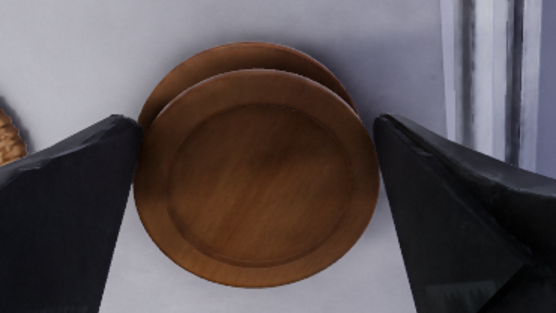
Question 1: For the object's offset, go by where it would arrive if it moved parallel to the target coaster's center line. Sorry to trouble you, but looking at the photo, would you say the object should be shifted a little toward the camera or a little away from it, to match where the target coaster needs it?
toward
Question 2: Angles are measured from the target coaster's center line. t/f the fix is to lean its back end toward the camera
true
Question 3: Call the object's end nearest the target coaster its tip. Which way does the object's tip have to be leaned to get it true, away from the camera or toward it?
Away
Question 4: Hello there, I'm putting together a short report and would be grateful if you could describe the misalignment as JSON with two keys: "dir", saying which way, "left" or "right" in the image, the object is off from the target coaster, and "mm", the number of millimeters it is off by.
{"dir": "right", "mm": 3.8}
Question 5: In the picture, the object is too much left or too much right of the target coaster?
Too much right
